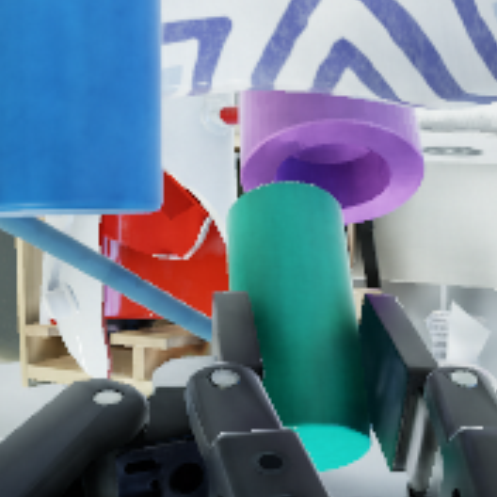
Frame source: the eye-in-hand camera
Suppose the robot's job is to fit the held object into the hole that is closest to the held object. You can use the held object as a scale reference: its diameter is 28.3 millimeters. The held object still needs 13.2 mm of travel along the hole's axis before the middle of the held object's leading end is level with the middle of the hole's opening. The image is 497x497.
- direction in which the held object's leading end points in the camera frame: [0.00, -0.91, 0.41]
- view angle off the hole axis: 55.6°
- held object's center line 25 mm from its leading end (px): (292, 304)
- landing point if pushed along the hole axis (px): (281, 172)
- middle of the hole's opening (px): (333, 178)
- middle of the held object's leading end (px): (283, 217)
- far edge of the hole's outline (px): (333, 209)
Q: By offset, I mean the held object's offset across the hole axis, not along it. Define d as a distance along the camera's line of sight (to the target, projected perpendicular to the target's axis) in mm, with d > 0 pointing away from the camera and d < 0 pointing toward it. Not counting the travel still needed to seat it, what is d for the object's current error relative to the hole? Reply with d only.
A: -3.7
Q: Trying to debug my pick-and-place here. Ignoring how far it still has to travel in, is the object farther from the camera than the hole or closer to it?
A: Closer
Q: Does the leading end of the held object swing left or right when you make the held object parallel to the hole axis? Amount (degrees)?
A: 3.2° right
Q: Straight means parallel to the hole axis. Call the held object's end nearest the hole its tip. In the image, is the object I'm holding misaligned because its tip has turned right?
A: No
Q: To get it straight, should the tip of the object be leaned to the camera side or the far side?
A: Lean it 5.4° to the camera side.
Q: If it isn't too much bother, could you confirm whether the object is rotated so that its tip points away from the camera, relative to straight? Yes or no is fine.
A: Yes
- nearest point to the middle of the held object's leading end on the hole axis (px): (336, 222)
